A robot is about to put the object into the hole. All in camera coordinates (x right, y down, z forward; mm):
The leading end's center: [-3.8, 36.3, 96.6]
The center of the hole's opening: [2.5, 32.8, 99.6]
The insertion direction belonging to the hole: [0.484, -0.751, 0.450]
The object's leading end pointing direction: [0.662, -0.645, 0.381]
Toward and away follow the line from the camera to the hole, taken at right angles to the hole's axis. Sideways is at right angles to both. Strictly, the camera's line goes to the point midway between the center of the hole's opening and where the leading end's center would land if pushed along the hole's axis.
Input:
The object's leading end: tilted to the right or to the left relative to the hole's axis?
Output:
right
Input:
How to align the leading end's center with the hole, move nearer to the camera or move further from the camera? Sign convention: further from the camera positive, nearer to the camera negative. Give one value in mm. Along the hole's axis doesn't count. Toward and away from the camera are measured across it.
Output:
0
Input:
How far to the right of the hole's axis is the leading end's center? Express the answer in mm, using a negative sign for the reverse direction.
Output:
-3
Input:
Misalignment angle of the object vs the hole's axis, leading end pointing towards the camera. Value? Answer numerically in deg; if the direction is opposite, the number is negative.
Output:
2
